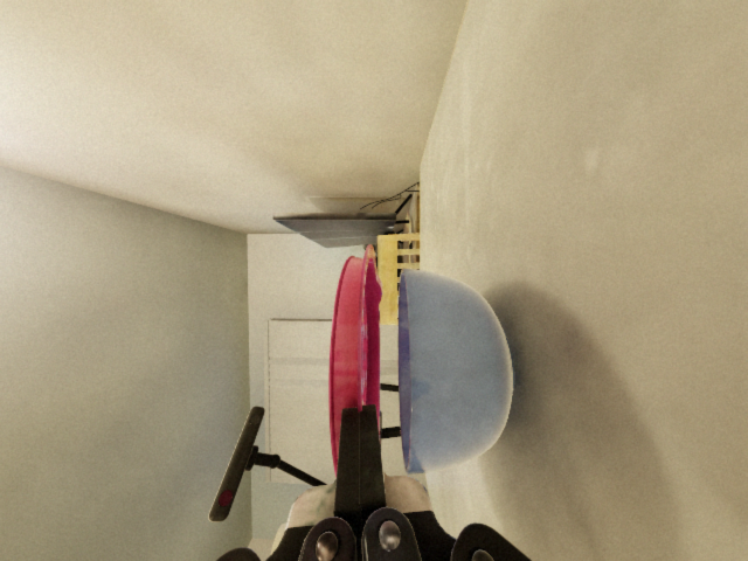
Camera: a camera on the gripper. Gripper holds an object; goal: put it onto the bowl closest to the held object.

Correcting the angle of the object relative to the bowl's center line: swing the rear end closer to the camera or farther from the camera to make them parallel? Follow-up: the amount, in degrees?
Closer, 1°
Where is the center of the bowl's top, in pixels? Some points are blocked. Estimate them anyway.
[401, 357]
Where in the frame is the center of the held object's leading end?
[382, 357]
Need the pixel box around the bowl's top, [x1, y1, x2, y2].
[397, 268, 410, 472]
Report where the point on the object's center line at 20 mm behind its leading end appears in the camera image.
[357, 357]
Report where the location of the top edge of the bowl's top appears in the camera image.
[400, 273]
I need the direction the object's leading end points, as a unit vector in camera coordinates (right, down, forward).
[1.00, -0.03, -0.07]
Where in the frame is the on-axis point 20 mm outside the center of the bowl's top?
[377, 356]
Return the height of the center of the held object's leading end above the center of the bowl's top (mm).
15.7 mm
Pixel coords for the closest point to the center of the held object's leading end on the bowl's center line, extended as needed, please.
[382, 357]
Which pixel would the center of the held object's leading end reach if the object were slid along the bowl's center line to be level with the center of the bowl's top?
[402, 357]
